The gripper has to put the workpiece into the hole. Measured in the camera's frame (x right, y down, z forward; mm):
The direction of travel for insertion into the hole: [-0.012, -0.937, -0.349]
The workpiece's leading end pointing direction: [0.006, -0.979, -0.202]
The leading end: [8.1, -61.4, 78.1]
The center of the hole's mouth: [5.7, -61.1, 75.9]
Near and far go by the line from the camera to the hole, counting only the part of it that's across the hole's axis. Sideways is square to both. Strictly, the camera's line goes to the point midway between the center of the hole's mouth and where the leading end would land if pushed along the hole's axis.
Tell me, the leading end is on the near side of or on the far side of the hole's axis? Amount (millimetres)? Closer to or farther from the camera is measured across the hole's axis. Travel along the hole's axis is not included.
Far side, 2.4 mm
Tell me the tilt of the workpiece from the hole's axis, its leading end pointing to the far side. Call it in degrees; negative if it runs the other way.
+9
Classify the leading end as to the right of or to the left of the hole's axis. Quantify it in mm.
Right, 2.2 mm
